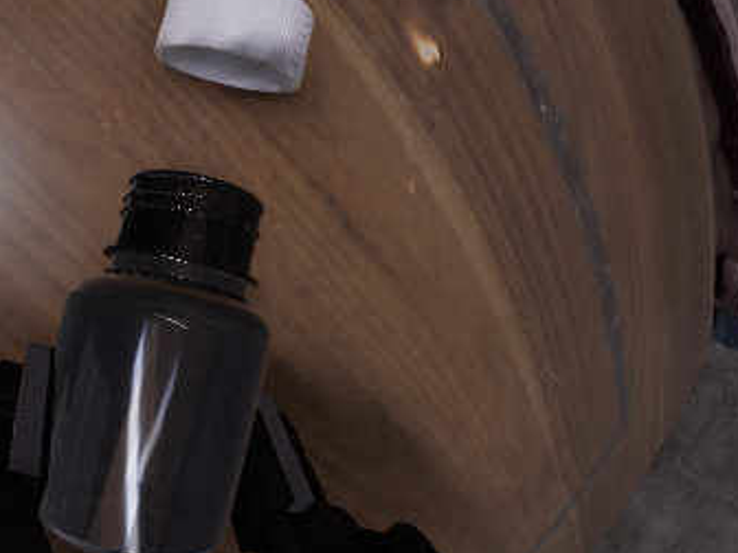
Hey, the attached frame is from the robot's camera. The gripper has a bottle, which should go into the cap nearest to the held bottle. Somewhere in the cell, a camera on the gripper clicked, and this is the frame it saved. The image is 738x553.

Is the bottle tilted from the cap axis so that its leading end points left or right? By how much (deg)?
left, 1 deg
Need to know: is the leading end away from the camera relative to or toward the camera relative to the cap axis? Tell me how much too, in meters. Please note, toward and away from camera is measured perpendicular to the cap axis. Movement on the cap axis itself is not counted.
Unclear from this view: somewhere between 0.009 m toward and 0.001 m away. A closer look or another angle would help.
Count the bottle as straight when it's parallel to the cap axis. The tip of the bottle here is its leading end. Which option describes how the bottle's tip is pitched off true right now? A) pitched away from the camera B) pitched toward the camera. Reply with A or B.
A
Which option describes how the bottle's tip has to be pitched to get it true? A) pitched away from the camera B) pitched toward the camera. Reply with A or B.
B
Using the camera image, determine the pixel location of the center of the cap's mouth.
x=226, y=70
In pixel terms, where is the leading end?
x=197, y=194
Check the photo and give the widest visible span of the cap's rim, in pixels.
138 px
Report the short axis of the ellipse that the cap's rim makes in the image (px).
32 px
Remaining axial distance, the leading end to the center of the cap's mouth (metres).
0.032 m
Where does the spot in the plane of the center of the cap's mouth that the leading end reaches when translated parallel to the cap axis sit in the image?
x=228, y=65
